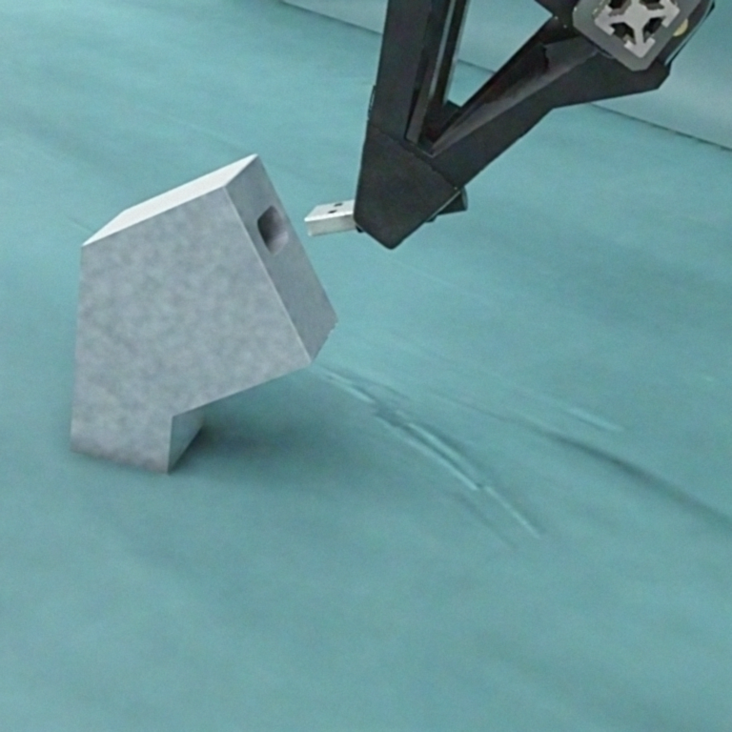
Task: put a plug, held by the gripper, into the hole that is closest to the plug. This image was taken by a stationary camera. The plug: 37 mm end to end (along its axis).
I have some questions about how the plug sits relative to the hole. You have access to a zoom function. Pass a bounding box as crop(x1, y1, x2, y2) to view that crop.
crop(180, 50, 510, 380)
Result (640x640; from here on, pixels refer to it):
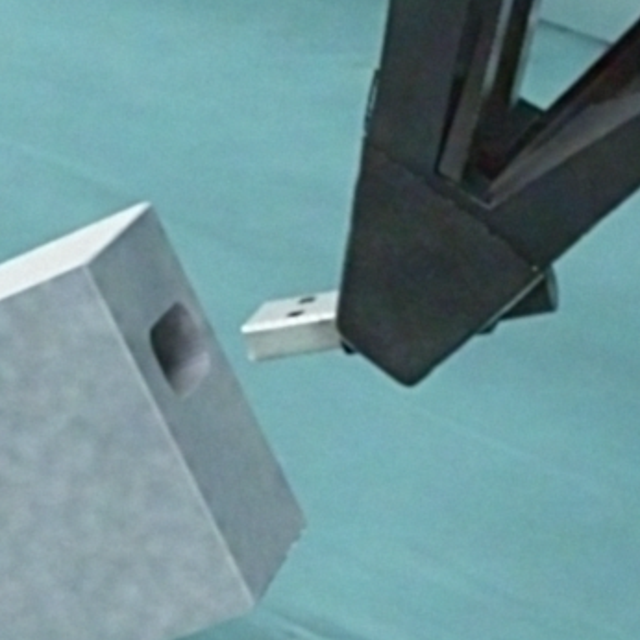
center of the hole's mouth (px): (180, 350)
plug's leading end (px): (258, 332)
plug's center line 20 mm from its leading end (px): (415, 307)
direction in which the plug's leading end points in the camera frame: [-0.95, 0.12, 0.28]
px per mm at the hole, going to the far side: 2.9

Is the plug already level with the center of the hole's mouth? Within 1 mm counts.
no
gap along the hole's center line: 13.9 mm
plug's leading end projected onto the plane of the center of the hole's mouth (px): (161, 372)

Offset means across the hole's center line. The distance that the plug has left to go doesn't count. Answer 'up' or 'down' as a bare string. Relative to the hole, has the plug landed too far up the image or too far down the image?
down

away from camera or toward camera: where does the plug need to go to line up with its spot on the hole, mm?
away from camera, 8.9 mm

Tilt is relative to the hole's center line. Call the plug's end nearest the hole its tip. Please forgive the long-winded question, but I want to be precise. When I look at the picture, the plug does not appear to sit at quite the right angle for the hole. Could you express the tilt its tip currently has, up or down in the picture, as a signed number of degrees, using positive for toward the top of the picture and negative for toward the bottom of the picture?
+13°

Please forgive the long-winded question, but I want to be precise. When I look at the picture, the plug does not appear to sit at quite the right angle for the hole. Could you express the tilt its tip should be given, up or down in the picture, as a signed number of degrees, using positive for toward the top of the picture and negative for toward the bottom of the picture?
-13°

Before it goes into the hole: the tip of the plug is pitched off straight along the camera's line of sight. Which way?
Toward the lens

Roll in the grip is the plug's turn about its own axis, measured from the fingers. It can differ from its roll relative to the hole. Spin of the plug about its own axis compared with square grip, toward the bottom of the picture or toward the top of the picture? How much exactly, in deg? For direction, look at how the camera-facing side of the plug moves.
1° up
